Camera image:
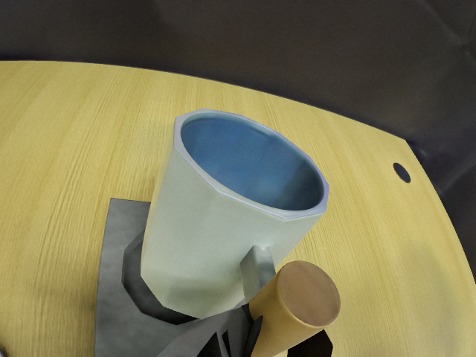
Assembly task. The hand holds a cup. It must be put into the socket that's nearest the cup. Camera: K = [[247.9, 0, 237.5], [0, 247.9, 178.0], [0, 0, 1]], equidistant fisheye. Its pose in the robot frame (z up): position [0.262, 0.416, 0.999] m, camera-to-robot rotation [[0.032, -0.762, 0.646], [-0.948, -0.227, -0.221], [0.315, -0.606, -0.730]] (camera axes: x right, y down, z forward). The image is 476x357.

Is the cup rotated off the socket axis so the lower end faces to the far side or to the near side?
Near side
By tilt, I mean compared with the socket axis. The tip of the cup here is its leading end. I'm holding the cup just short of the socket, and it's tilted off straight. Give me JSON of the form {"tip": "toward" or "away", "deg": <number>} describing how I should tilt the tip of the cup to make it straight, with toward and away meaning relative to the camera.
{"tip": "away", "deg": 15}
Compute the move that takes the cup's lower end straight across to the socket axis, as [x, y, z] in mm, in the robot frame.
[-0.6, 12.7, 0.0]
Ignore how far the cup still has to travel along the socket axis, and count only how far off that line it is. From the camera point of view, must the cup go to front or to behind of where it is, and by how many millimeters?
To front, 4 mm
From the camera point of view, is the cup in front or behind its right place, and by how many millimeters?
Behind, 4 mm
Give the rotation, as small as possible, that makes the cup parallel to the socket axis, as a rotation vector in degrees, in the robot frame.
[-5, -14, 0]
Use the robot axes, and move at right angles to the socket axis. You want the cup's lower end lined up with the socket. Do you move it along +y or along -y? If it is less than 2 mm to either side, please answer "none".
+y
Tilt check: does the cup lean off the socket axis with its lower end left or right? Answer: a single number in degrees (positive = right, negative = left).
-1
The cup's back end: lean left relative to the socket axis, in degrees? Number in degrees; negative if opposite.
-1
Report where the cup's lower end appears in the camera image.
(194, 267)
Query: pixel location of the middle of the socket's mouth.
(175, 270)
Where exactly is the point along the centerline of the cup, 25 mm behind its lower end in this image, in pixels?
(204, 248)
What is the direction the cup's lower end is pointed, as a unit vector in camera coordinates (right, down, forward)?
[-0.40, 0.75, 0.53]
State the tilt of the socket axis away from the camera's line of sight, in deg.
18°
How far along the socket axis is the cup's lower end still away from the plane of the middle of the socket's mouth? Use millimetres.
Hard to tell at this size: roughly 10 to 31 mm. A closer look would settle it.
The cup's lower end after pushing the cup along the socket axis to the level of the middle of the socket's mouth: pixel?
(191, 272)
